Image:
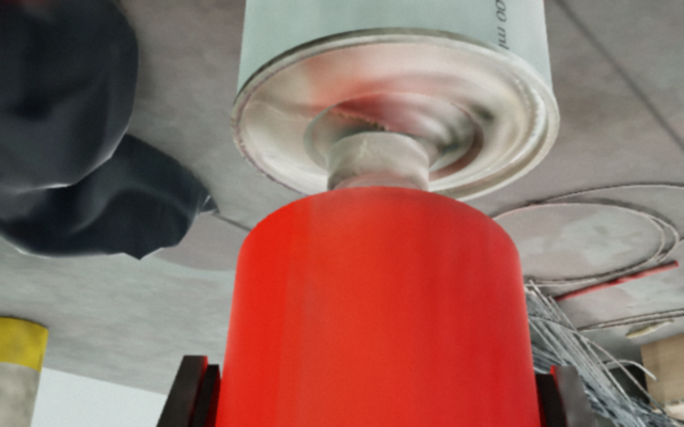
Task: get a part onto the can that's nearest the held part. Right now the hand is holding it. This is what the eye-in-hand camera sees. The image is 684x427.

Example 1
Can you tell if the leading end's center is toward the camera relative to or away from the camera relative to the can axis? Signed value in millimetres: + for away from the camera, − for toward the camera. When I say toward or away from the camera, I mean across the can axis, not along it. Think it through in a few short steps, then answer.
Leading end at (378, 278), can at (377, 196)
Gap along the axis ≈ 20.4 mm
Pushed straight on, it lands at (378, 188)
Its miss has a component of 8.4 px toward the camera
Scale that way ≈ 2.15 px/mm
Offset = 8.4 / 2.15 = 3.9 mm
=> -3.9
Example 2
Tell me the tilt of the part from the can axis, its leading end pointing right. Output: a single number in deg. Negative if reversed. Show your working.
Leading end at (378, 278)
20 mm back along its center line: (377, 368)
If it were straight, that would be at (377, 377)
The difference has a component of 0.3 px left
At about 5.38 px/mm, that's 0.3 / 5.38 = 0.1 mm
Its back end leans asin(0.1 / 20) = 0° that way
=> 0
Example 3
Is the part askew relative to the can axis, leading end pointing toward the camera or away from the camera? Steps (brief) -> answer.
If it were straight, the part would be seen about 69° from end-on
It's seen about 56° from end-on
Its back end leans 69 - 56 = 13° toward the camera, so its leading end points away from the camera
=> Away
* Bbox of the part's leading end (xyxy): [237, 186, 521, 348]
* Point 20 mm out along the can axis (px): (377, 283)
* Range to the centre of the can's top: 16.9 cm
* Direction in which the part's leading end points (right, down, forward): [0.04, -0.78, 0.63]
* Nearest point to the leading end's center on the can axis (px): (377, 285)
